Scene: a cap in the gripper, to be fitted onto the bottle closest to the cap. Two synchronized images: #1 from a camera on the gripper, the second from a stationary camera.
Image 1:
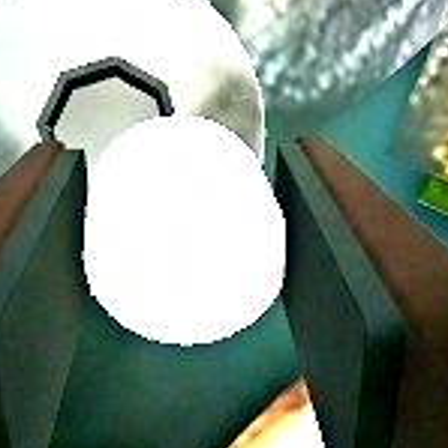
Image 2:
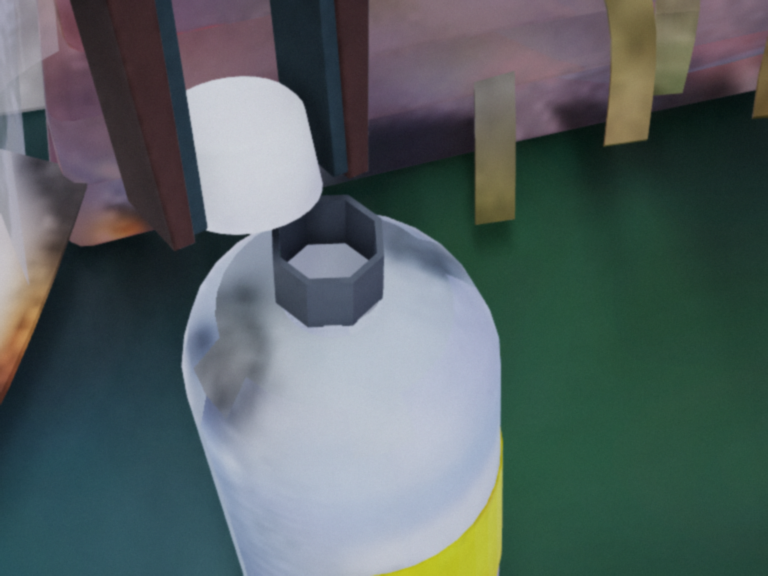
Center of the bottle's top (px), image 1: [109, 132]
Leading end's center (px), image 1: [178, 206]
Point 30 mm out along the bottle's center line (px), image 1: [105, 117]
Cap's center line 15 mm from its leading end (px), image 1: [179, 246]
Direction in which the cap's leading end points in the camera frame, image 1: [-0.03, -0.52, 0.85]
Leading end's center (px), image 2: [251, 193]
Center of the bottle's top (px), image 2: [327, 238]
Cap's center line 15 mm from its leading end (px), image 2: [239, 126]
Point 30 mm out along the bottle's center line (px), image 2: [326, 138]
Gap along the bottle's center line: 8.3 mm
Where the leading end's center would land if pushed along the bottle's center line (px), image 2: [253, 219]
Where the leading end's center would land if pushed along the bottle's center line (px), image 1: [174, 204]
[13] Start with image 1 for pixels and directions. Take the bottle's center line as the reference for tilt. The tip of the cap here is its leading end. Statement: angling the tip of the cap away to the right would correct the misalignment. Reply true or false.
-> false
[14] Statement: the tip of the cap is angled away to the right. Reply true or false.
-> true
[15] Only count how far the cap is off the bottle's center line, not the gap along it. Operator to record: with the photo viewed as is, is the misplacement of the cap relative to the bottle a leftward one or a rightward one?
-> Rightward
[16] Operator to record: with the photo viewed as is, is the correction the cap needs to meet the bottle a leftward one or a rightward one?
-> Leftward
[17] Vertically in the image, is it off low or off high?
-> Low
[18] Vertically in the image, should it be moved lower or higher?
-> Higher
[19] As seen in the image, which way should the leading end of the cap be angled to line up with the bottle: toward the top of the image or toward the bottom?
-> bottom
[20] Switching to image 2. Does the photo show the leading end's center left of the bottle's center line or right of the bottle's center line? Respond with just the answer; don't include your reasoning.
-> Left
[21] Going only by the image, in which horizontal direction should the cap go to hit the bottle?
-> Rightward
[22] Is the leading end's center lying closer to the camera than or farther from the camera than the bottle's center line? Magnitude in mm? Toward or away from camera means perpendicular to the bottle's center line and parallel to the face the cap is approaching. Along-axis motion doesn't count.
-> Farther, 5.6 mm
